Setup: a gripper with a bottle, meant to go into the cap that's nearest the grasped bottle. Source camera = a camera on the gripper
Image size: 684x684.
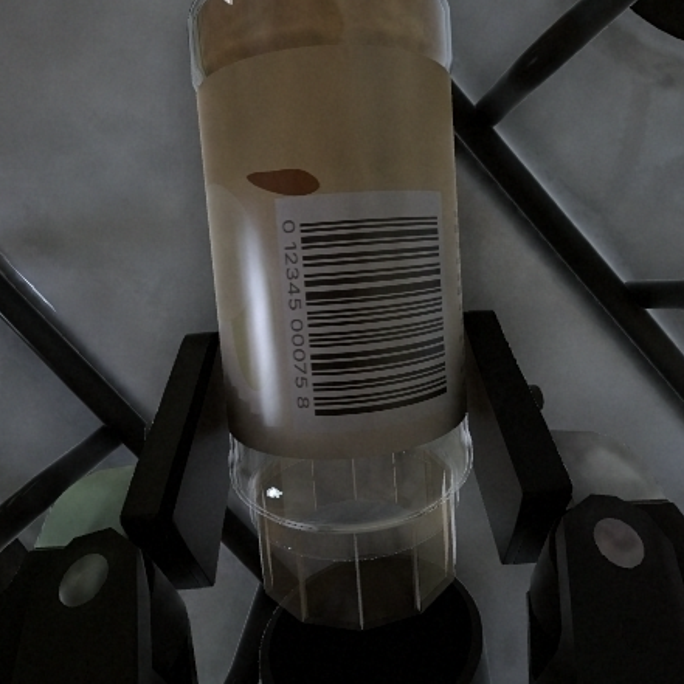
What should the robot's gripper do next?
Swing the bottle's back end 5 deg to the left, pivoting on its leading end. Then slide it straight in.
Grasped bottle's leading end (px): (358,550)
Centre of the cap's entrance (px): (369,625)
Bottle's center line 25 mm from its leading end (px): (349,427)
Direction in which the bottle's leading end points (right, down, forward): [0.07, 0.99, 0.09]
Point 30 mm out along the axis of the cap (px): (344,481)
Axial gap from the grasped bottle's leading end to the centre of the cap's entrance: 15.6 mm
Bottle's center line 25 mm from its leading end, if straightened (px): (337,428)
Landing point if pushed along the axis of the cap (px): (371,624)
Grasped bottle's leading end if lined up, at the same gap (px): (356,551)
